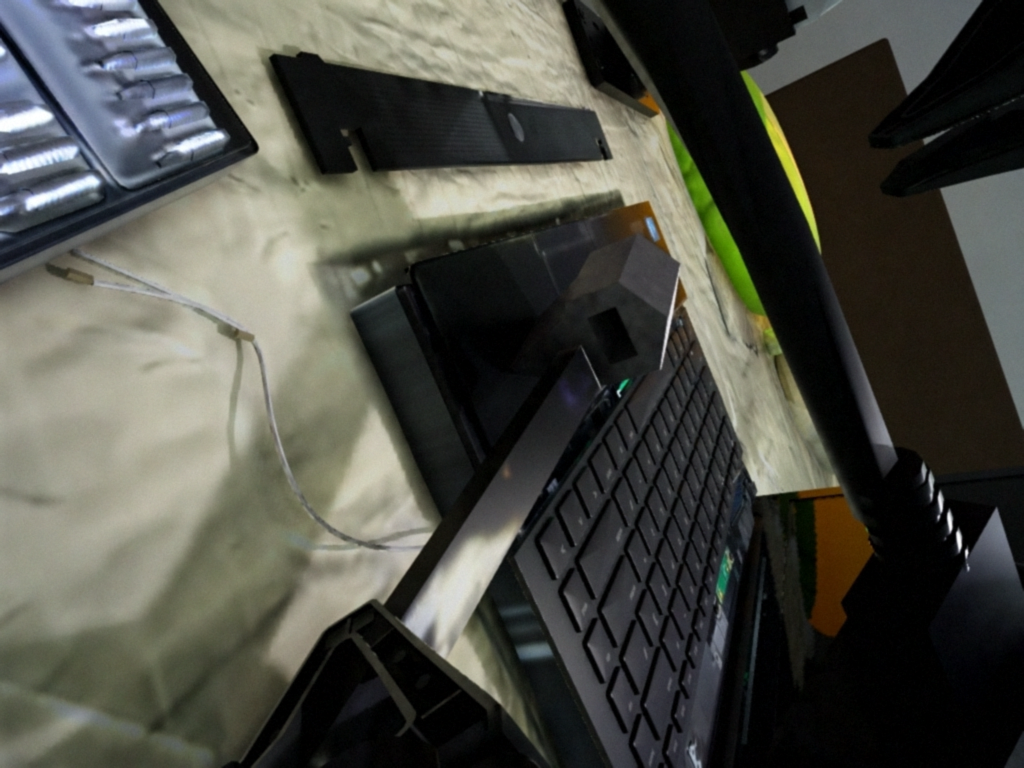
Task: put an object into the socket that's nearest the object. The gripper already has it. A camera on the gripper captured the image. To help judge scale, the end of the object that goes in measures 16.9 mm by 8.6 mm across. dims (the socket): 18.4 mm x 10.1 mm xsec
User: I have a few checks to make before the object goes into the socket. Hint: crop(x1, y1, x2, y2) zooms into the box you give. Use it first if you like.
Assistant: crop(450, 260, 710, 520)
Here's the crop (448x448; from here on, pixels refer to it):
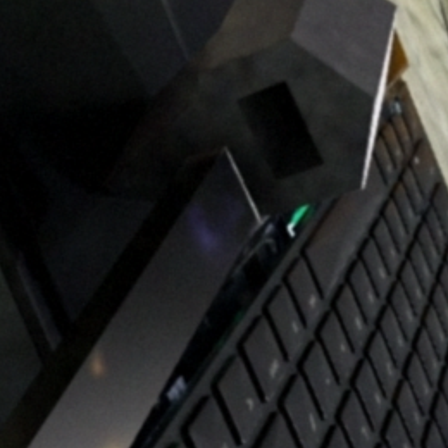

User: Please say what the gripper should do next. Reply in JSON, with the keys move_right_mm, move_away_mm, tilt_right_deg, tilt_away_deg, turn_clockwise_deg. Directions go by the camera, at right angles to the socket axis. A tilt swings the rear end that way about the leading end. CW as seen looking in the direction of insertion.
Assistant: {"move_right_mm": 5.7, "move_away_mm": -10.8, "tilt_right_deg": 7, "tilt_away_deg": -9, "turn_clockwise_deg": -1}

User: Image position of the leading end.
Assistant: (225, 188)

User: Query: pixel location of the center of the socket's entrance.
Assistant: (280, 132)

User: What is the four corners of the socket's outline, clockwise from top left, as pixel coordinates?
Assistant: (234, 98), (284, 80), (325, 164), (275, 181)

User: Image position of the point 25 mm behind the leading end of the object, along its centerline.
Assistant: (174, 271)

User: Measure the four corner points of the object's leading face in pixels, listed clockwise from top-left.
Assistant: (186, 155), (225, 146), (264, 221), (226, 228)

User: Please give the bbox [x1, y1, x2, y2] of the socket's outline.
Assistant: [234, 80, 325, 181]

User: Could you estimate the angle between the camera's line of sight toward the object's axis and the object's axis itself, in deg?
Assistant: 41 degrees

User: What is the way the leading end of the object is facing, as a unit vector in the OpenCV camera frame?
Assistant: [0.42, -0.58, 0.70]

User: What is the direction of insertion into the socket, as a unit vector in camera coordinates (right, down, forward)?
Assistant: [0.28, -0.51, 0.82]

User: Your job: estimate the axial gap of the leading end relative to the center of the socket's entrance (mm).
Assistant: 7.5 mm

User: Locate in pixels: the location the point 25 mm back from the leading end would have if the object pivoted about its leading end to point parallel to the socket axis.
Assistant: (196, 261)

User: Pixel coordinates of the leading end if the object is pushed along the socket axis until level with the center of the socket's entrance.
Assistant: (233, 169)
